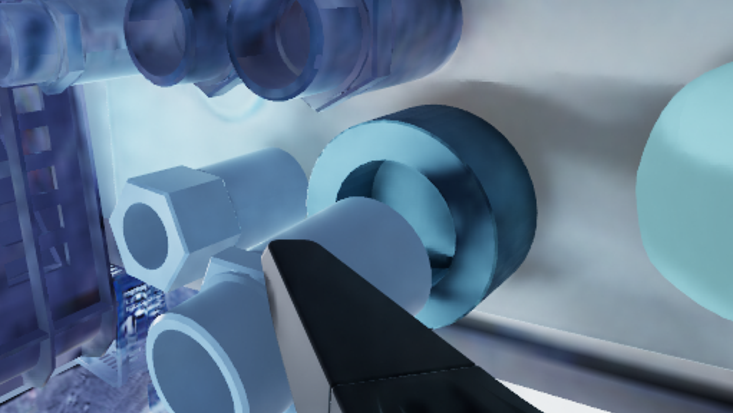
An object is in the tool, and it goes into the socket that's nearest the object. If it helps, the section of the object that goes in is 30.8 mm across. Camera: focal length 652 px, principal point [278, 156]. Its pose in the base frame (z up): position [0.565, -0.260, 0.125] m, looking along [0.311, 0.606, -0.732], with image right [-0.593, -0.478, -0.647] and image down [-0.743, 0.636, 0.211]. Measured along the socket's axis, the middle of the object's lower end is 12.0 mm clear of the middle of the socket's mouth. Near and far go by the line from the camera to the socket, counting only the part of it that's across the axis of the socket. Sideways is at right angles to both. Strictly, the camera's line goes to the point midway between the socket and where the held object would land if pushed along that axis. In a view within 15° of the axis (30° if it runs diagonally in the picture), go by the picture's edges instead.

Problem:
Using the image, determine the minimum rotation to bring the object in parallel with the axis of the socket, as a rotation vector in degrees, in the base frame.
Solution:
[3, 2, 0]
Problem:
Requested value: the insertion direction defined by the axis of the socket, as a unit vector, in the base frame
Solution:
[0.00, 0.00, -1.00]
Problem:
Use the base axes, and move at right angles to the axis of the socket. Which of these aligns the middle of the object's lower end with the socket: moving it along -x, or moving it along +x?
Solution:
+x
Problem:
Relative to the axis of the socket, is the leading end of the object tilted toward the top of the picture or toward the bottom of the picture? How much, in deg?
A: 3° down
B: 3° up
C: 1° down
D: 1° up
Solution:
B
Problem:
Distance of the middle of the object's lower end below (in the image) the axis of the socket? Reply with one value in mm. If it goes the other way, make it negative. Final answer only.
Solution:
+4.3
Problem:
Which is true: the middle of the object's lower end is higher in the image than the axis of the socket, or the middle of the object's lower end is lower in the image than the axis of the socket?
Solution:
lower
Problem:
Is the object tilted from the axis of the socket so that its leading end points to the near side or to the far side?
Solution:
near side
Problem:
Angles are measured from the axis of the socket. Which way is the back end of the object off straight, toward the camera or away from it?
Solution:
Away from the camera, by 3°.
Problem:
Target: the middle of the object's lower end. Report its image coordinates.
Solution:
[372, 259]
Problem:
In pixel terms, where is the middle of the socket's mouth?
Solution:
[390, 227]
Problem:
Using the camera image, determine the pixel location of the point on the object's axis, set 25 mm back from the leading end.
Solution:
[304, 306]
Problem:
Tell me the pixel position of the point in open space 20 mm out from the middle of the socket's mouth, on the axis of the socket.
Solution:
[344, 253]
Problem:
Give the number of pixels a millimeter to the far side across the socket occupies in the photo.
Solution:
3.3
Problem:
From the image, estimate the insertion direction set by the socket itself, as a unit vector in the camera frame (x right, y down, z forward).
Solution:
[0.65, -0.21, 0.73]
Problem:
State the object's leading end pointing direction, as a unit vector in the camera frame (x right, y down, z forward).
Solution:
[0.65, -0.27, 0.70]
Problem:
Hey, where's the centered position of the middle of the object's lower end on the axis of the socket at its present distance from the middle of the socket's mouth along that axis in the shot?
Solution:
[363, 242]
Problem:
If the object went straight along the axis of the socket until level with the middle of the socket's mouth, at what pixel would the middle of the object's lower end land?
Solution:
[399, 243]
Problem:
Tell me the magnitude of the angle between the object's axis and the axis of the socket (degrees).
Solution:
4
